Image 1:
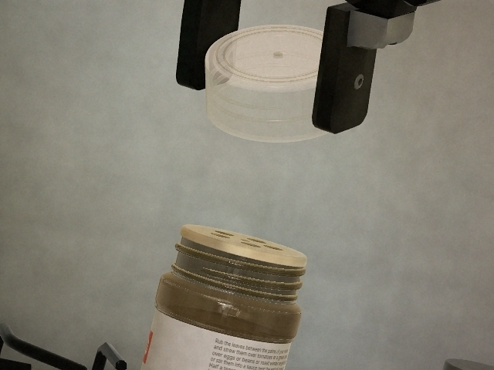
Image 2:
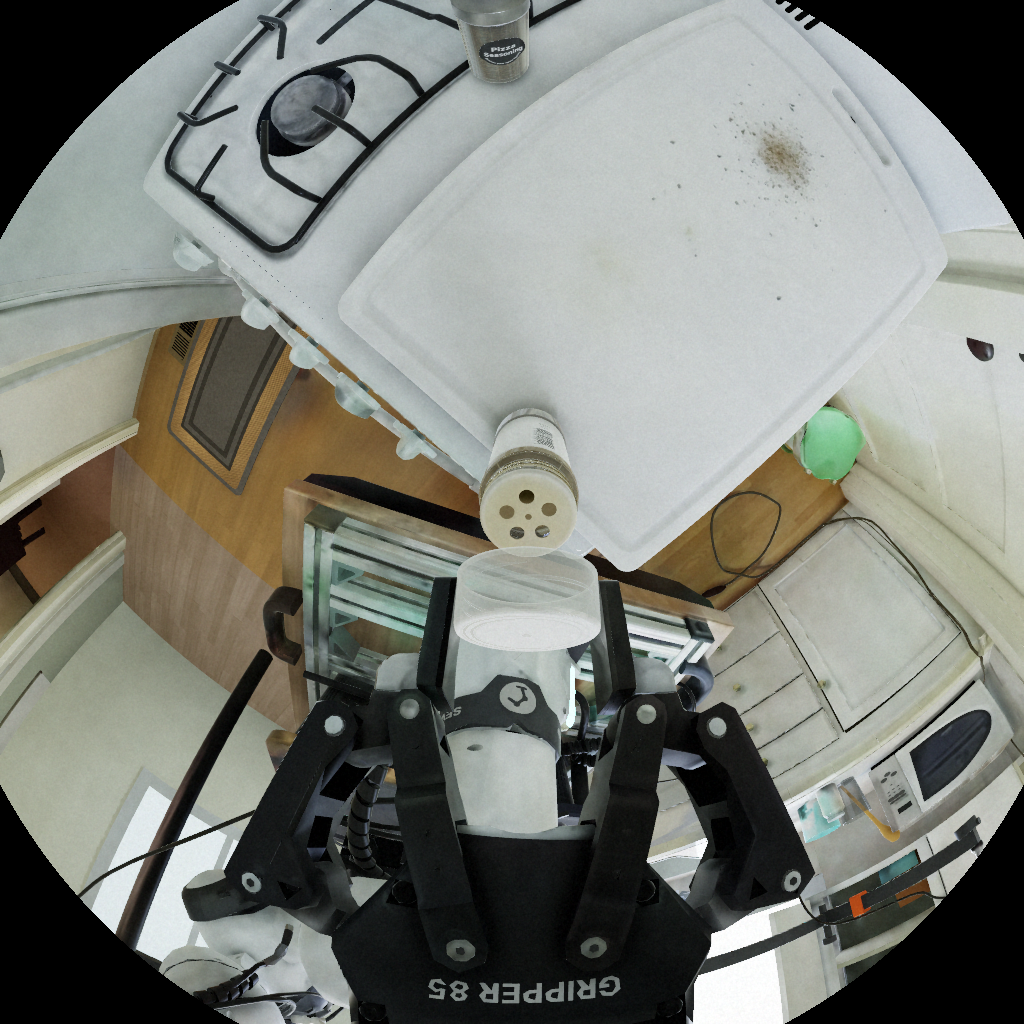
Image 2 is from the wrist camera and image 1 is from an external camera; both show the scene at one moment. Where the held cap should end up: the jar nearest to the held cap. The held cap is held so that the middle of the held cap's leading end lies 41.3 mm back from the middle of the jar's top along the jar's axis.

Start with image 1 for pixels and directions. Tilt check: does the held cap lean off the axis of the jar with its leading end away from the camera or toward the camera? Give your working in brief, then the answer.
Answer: If it were straight, the held cap would be seen about 88° from end-on
It's seen about 62° from end-on
Its back end leans 88 - 62 = 26° toward the camera, so its leading end points away from the camera
Answer: away
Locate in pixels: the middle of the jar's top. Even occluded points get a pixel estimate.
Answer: [245, 239]
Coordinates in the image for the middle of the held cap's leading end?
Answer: [278, 108]
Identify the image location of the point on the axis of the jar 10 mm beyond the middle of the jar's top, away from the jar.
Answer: [253, 208]
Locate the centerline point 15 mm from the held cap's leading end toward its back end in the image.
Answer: [278, 63]
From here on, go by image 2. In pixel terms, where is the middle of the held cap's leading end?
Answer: [527, 579]
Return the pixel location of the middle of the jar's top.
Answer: [528, 517]
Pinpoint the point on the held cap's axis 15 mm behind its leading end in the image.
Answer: [526, 625]
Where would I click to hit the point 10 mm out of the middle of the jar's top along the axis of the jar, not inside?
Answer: [528, 529]
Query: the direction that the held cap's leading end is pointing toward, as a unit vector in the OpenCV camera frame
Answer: [0.03, -0.84, 0.55]
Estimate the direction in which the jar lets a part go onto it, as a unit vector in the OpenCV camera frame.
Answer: [0.04, -0.46, 0.89]
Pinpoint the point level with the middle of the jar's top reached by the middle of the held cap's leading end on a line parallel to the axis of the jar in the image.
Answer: [527, 517]
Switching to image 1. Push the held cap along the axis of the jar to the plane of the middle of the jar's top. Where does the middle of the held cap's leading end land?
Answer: [244, 239]
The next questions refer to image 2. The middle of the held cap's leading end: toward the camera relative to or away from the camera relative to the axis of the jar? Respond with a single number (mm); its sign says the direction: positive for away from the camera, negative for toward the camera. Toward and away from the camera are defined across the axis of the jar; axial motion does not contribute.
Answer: 0.0
